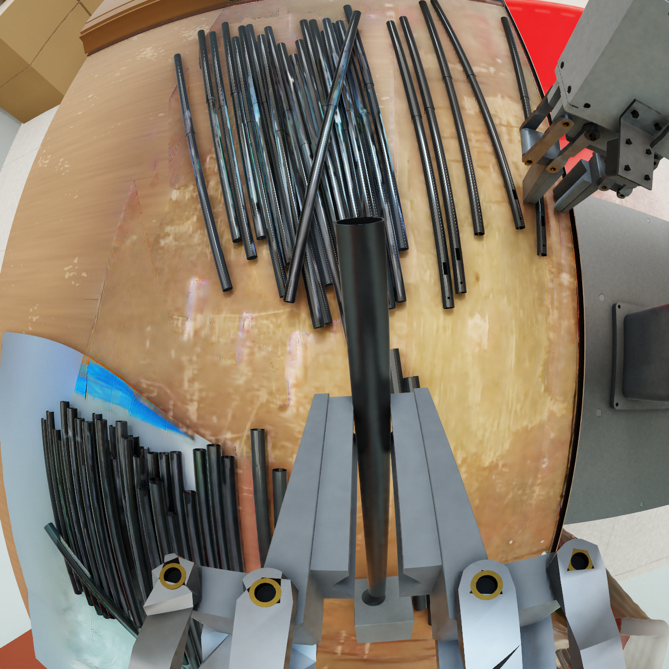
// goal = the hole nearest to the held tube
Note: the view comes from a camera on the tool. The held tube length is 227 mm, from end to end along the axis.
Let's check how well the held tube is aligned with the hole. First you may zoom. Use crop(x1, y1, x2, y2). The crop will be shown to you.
crop(340, 540, 440, 640)
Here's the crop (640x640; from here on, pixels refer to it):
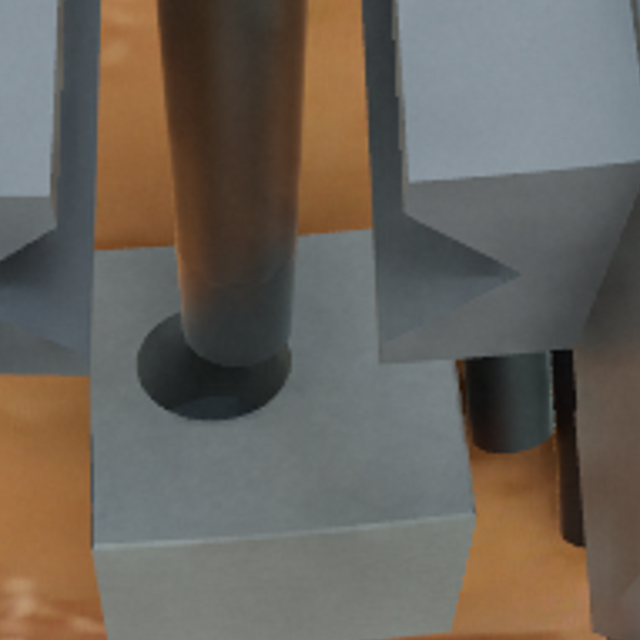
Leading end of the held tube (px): (237, 324)
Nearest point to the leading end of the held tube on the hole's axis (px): (211, 296)
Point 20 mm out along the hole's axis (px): (210, 287)
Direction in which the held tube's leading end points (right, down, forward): [0.10, 0.87, 0.48]
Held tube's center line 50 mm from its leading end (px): (235, 159)
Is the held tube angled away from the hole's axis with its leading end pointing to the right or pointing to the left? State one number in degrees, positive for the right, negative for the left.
0
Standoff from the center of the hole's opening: 18 mm
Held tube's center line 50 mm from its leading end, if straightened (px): (231, 90)
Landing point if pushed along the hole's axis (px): (239, 389)
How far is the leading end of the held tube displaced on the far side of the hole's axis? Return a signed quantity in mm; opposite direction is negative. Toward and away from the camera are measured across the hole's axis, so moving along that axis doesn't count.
-4
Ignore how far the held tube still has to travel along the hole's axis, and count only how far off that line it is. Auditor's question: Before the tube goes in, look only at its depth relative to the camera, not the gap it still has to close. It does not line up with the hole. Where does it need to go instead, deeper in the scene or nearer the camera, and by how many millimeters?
Deeper in the scene, 4 mm
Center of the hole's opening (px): (213, 362)
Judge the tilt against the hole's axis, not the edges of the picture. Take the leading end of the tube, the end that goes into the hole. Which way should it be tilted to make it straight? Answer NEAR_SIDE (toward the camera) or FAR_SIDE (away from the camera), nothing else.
NEAR_SIDE
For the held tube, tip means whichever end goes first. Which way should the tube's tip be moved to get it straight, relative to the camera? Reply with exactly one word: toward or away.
toward
